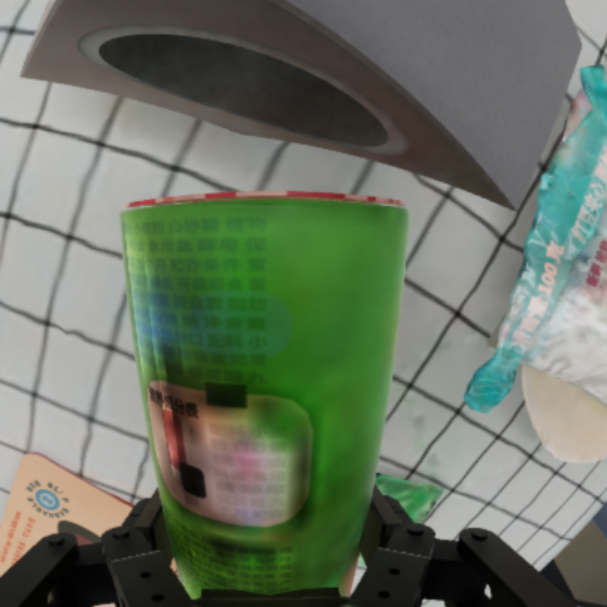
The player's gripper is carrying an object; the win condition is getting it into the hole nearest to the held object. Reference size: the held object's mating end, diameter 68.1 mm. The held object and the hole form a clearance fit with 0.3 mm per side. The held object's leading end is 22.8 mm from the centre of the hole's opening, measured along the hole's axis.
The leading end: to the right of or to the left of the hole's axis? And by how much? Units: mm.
13 mm right
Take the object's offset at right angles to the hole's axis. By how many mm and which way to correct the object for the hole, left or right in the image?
13 mm left
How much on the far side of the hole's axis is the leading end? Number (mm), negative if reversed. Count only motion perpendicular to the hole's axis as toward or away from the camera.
0
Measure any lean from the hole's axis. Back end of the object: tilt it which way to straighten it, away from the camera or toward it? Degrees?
Away from the camera, 3°
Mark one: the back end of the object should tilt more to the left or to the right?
left
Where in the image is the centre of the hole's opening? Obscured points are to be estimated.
(244, 92)
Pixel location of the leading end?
(264, 195)
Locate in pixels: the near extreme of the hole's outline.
(247, 48)
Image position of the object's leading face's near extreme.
(277, 191)
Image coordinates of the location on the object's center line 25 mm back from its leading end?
(265, 293)
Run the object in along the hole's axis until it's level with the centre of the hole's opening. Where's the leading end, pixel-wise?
(299, 111)
